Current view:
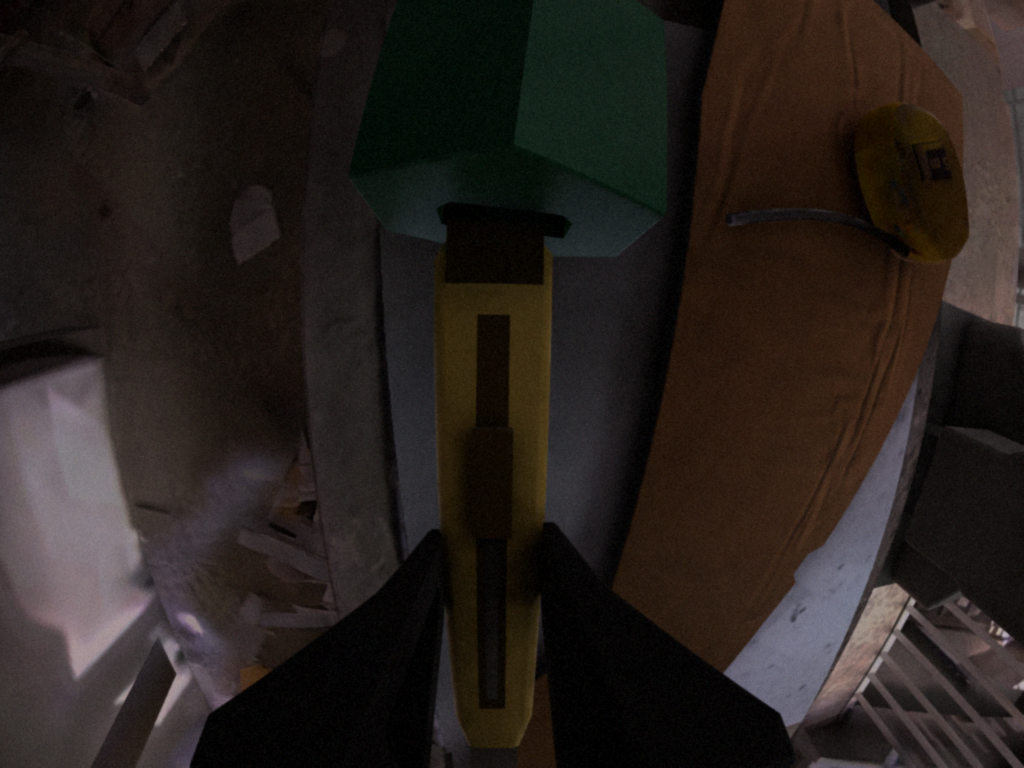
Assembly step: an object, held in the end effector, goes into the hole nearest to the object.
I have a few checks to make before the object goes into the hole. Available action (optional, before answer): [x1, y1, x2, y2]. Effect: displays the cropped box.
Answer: [170, 20, 790, 640]
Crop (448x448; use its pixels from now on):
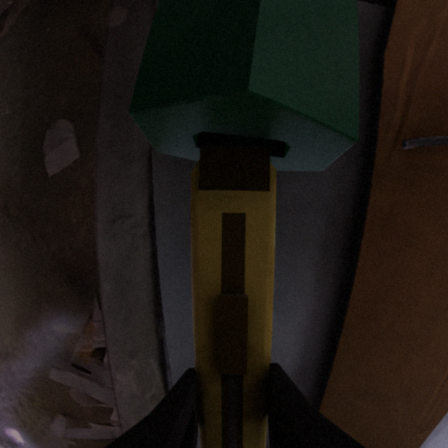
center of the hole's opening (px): (241, 144)
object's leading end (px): (234, 151)
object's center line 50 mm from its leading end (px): (232, 302)
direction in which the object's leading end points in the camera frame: [0.01, -1.00, -0.04]
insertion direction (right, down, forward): [0.11, -0.99, -0.03]
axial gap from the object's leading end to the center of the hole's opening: 4.1 mm

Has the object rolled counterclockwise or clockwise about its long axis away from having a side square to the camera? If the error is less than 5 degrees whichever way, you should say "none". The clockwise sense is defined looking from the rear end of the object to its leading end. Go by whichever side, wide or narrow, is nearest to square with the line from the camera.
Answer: none

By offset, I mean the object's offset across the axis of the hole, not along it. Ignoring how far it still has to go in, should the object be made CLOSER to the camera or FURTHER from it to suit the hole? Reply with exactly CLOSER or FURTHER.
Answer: FURTHER

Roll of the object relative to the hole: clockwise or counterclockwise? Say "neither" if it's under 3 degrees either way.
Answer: neither

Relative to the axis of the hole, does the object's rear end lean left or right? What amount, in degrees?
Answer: right, 5.6 degrees

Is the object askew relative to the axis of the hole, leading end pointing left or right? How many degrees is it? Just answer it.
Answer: left, 5.6 degrees

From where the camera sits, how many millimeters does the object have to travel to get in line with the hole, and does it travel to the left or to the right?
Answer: 1.9 mm, to the right

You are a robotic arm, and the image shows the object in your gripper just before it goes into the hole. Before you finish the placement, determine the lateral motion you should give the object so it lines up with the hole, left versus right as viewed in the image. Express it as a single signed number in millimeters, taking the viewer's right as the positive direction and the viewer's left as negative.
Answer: +1.9 mm
